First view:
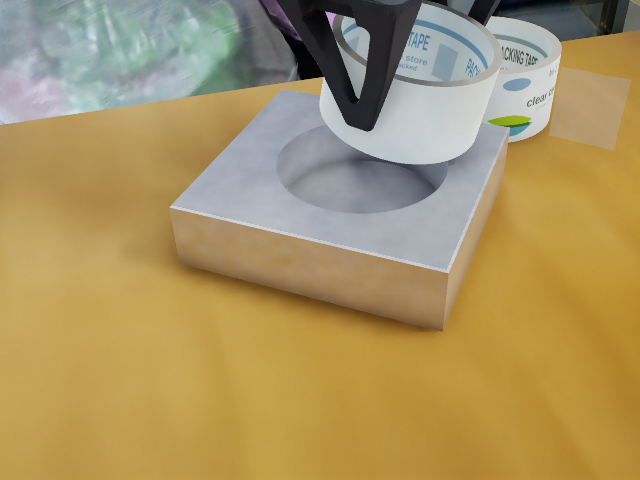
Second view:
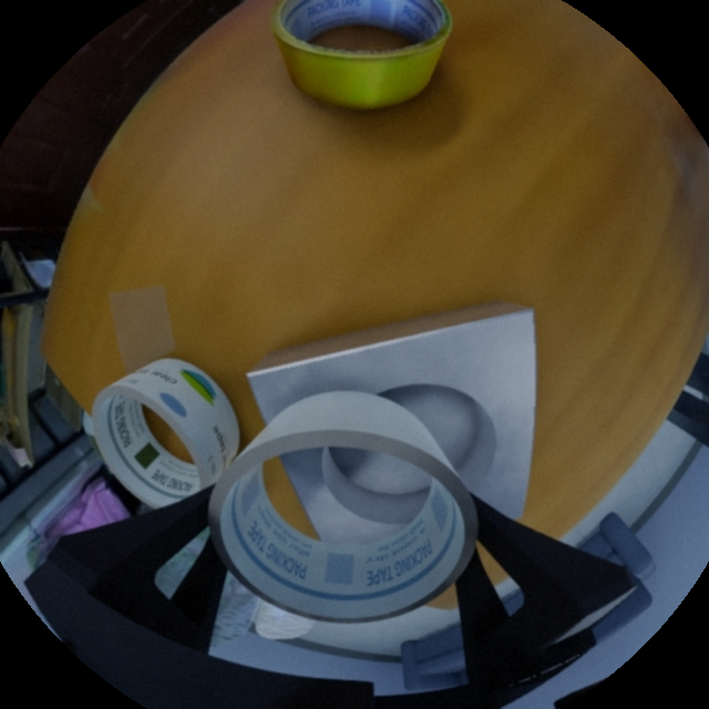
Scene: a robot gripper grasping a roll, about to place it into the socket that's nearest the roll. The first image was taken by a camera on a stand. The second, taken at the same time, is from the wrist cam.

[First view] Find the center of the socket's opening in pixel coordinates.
(361, 162)
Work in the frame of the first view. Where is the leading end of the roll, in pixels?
(398, 113)
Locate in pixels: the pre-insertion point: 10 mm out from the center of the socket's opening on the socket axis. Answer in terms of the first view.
(361, 146)
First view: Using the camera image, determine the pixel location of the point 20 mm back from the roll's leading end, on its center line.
(406, 81)
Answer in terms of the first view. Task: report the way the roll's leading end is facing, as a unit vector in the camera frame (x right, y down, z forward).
[-0.14, 0.71, 0.69]
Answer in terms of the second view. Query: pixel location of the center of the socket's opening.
(413, 466)
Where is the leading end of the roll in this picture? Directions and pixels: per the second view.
(346, 484)
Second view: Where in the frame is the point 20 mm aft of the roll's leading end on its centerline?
(344, 510)
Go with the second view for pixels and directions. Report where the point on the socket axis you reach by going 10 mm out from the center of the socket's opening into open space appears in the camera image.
(416, 479)
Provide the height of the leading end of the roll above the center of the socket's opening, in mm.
14.6
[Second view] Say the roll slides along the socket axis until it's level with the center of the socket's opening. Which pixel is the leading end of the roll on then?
(347, 464)
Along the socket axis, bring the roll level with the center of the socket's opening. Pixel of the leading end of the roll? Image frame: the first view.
(397, 137)
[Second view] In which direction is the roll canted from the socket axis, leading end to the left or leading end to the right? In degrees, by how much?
1° left
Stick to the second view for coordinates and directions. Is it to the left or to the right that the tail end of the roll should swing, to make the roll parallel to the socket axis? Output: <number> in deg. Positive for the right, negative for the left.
-1
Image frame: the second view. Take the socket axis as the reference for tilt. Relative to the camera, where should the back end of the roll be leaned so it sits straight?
Away from the camera
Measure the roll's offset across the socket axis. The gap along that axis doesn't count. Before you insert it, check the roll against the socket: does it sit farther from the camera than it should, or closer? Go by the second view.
Closer
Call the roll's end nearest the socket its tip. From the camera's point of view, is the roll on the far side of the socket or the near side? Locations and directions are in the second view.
The near side
